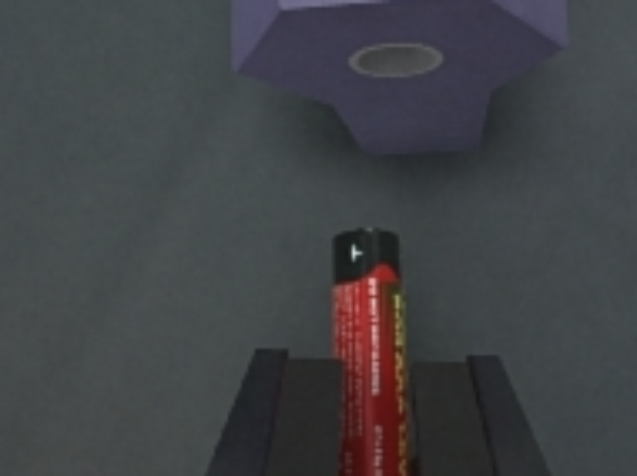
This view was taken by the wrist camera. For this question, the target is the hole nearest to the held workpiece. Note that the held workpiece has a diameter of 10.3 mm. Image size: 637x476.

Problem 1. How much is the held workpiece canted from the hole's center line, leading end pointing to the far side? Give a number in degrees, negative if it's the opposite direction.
5

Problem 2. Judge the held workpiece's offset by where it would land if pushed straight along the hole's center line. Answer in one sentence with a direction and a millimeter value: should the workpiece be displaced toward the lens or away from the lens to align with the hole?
It should be displaced 6 mm toward the lens.

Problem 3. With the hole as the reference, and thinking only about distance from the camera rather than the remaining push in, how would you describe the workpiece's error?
Further from the camera than the target

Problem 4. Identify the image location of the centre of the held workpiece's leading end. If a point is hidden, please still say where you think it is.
[366, 230]

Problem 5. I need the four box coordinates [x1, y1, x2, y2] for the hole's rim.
[356, 46, 435, 74]

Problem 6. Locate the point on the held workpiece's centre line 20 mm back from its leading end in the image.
[369, 366]

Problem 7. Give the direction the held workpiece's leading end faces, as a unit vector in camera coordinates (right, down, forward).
[-0.02, -0.97, 0.24]

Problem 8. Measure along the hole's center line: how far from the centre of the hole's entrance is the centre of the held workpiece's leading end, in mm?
24 mm

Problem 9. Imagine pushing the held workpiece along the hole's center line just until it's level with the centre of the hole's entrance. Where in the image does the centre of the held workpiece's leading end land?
[362, 76]
